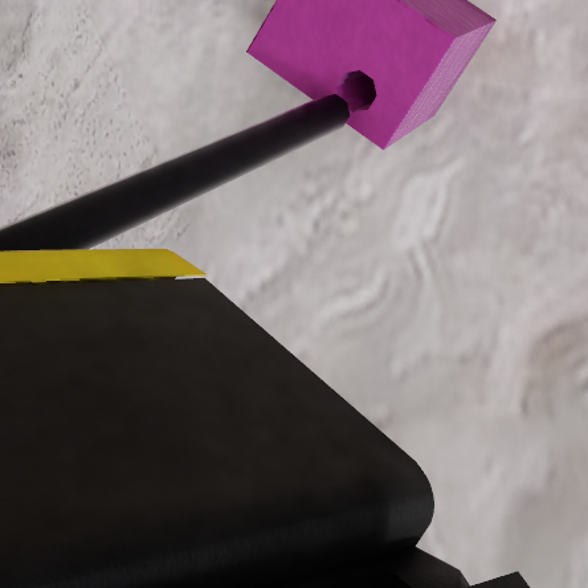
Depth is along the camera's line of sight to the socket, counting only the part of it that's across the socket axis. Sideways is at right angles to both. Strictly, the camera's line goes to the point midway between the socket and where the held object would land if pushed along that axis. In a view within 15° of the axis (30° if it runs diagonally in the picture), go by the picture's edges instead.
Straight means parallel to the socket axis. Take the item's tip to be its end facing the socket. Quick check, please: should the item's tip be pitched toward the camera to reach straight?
No

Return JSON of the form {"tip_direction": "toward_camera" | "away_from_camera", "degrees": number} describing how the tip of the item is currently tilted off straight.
{"tip_direction": "toward_camera", "degrees": 8}

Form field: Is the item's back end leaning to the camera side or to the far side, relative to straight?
The back end leans 8° to the far side.

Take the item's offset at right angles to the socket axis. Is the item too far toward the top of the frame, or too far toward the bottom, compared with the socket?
Too far toward the bottom

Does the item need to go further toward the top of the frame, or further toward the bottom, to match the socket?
Further toward the top

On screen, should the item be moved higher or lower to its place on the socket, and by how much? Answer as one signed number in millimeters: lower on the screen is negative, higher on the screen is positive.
+2.0 mm

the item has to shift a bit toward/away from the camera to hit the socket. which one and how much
toward, 5.7 mm

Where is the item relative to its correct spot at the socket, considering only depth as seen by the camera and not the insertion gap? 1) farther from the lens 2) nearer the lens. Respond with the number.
1

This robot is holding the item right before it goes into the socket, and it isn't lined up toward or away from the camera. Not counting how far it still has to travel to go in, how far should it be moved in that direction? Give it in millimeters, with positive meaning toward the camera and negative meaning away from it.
+5.7 mm
